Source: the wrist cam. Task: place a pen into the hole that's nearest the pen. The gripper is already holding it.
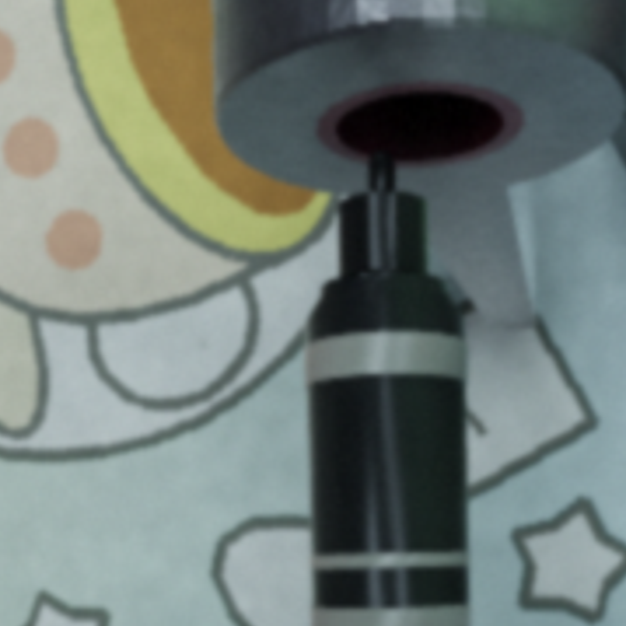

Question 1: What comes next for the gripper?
Move the pen 3.0 mm to the right and 3.0 mm further from the camera. Then guide it straight in.
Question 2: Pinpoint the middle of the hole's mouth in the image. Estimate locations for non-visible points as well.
(419, 128)
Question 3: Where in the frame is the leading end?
(381, 150)
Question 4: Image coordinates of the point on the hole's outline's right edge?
(504, 125)
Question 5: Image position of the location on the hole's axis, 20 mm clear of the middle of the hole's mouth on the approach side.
(423, 380)
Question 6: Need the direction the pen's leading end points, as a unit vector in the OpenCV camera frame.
[-0.02, -1.00, -0.04]
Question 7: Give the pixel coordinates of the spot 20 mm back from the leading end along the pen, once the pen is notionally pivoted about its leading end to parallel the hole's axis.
(386, 410)
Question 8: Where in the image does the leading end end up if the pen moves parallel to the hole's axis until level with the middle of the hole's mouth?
(380, 114)
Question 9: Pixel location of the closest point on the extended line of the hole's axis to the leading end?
(420, 164)
